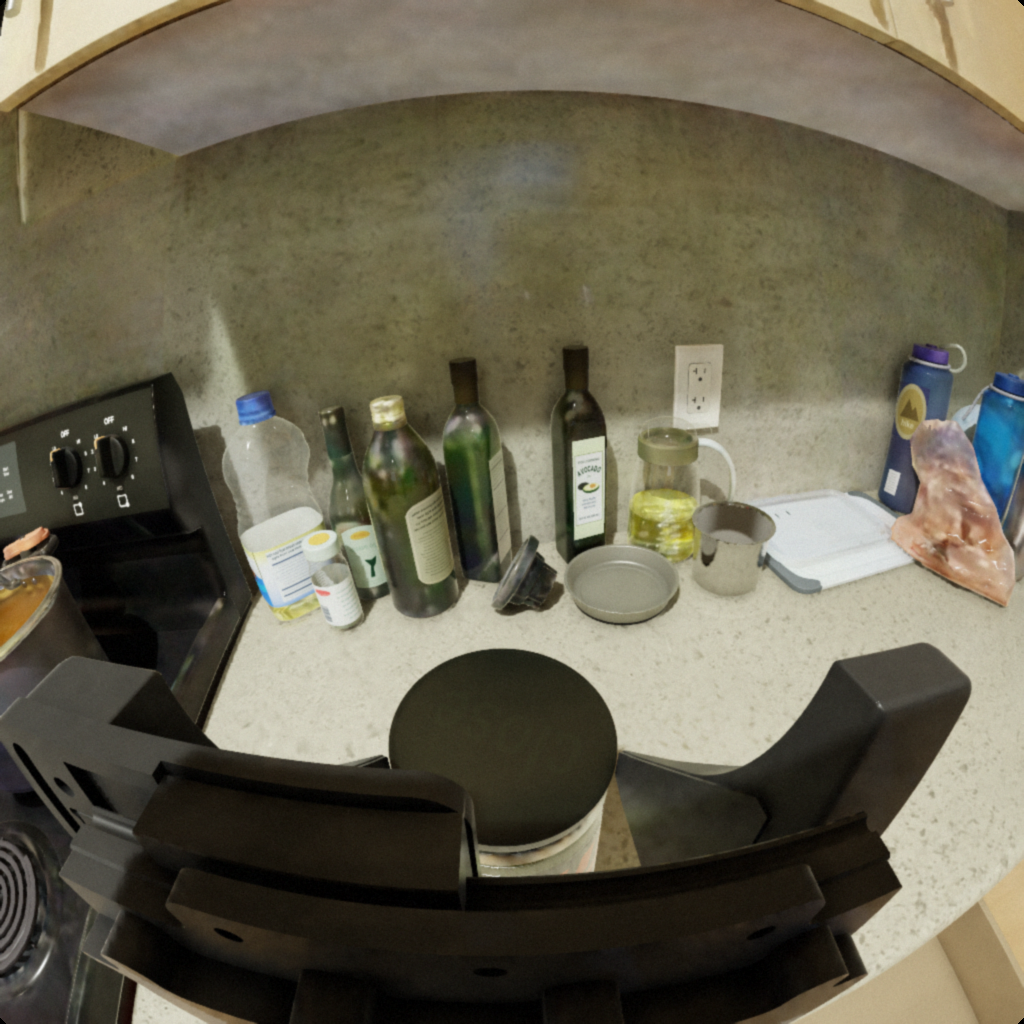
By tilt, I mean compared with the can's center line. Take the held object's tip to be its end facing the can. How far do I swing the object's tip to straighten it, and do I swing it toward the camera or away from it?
8°, toward the camera
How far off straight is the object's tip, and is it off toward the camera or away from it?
8°, away from the camera
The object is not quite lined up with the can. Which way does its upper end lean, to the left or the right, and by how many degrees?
To the right, 4°
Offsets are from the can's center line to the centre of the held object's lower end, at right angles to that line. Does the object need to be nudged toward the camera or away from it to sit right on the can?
Toward it
